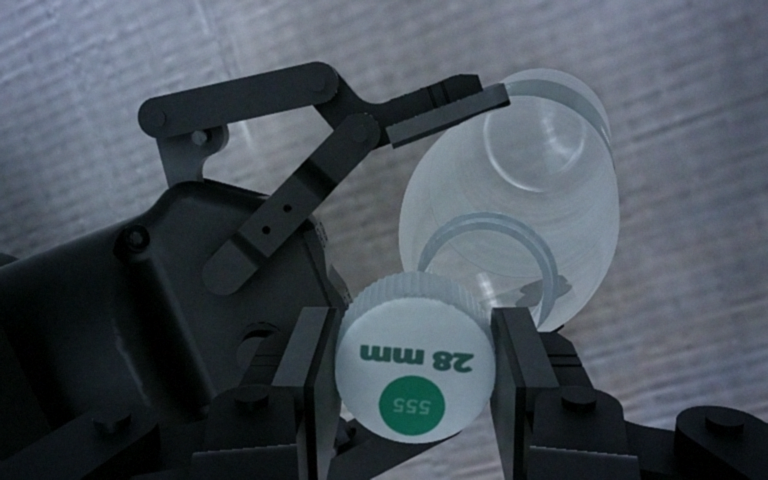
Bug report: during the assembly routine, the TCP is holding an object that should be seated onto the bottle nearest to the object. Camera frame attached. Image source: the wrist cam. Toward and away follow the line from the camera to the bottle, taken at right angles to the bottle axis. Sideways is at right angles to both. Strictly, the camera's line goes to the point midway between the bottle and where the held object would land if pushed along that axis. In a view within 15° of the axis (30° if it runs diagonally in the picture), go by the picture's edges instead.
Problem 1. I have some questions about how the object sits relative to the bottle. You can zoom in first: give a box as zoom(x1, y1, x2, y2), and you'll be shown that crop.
zoom(280, 150, 610, 480)
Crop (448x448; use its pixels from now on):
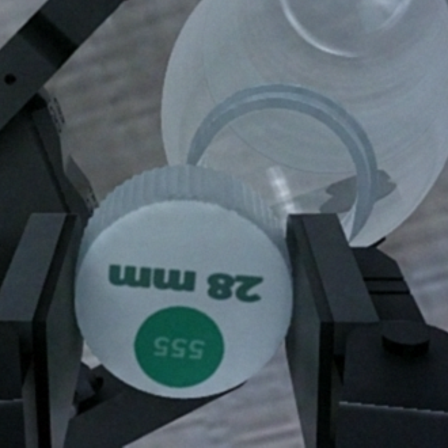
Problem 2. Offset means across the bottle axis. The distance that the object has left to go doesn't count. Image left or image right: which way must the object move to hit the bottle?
Image right
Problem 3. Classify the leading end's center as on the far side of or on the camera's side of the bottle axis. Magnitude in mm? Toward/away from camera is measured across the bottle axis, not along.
Far side, 8.7 mm
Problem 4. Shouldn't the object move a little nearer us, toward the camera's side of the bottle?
Yes
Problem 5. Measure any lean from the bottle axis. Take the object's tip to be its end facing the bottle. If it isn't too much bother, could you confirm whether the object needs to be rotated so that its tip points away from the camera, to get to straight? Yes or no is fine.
No
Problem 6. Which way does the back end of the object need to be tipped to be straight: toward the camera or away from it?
The back end needs to be tipped away from the camera.
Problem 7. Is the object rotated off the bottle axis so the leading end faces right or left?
Left
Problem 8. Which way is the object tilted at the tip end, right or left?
Left
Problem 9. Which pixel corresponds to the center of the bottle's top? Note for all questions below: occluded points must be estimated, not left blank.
(267, 211)
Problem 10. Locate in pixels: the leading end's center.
(183, 263)
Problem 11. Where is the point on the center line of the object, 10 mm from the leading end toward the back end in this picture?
(183, 291)
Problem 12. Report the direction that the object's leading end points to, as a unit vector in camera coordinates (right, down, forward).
[0.03, -0.26, 0.96]
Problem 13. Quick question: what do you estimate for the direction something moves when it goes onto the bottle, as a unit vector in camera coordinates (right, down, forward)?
[0.24, -0.27, 0.93]
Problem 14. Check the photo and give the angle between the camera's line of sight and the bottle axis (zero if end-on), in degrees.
22°
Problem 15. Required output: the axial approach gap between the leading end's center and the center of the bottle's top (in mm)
11.3 mm
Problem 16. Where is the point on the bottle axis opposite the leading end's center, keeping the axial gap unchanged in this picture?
(257, 238)
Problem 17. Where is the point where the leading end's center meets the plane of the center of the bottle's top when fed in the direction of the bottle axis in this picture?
(198, 235)
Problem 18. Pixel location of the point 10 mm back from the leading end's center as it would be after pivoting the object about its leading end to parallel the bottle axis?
(168, 291)
